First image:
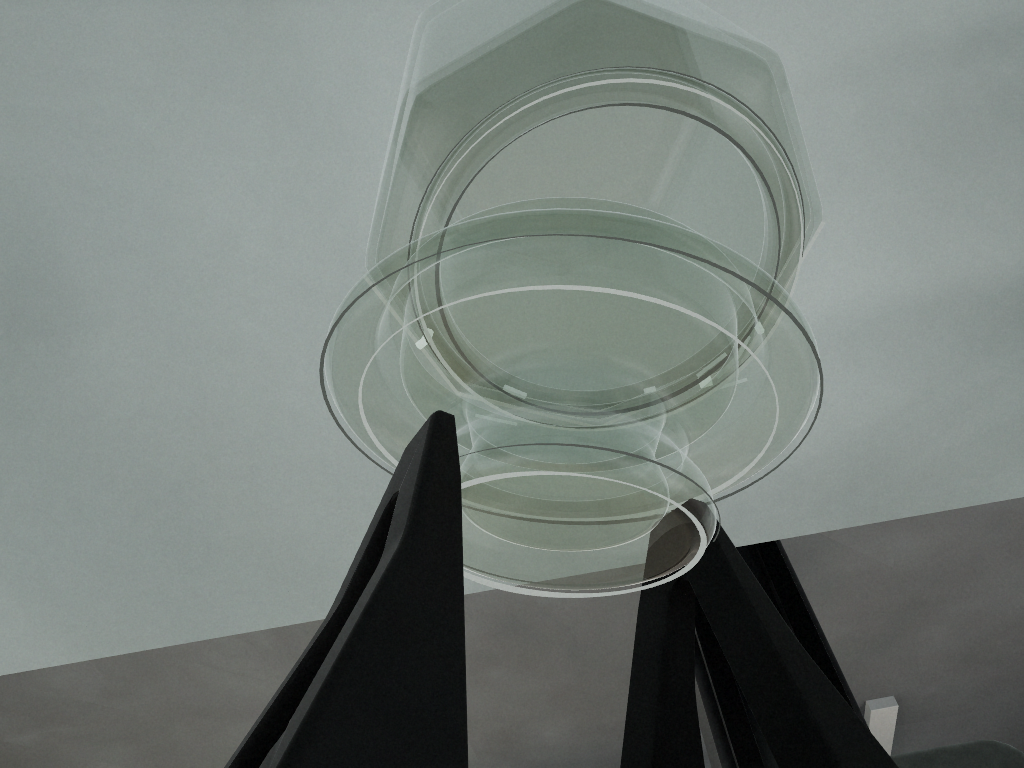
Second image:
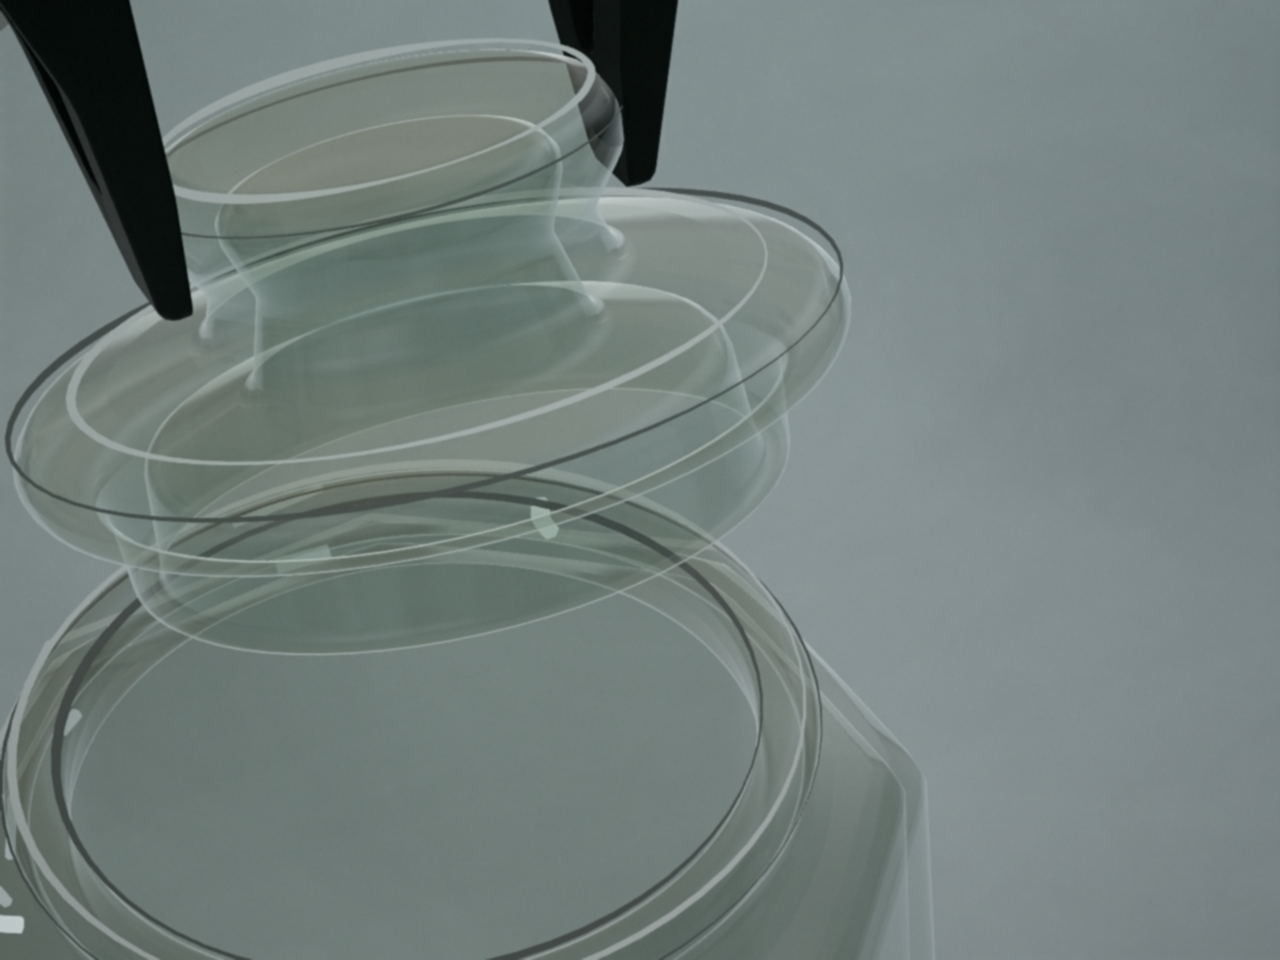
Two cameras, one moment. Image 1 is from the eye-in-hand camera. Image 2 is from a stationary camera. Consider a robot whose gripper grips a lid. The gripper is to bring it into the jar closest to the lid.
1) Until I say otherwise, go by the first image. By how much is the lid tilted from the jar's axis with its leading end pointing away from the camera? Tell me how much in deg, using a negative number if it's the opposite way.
-15.1

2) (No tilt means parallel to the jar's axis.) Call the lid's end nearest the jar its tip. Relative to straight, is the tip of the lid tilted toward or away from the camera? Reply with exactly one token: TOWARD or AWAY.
TOWARD

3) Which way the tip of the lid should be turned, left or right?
It should be turned to the left.

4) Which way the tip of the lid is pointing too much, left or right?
It points too much to the right.
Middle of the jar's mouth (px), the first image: (608, 278)
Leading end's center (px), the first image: (568, 333)
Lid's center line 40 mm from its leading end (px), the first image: (560, 500)
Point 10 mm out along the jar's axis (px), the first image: (615, 299)
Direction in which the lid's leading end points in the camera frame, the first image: [0.08, -0.81, 0.58]
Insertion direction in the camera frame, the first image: [-0.07, -0.59, 0.81]
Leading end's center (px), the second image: (463, 515)
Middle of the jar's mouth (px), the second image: (412, 721)
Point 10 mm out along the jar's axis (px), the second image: (403, 656)
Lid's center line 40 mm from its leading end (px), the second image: (386, 188)
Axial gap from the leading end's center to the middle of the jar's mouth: 22.3 mm
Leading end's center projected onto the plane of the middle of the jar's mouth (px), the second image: (480, 660)
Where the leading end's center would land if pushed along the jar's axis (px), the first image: (555, 283)
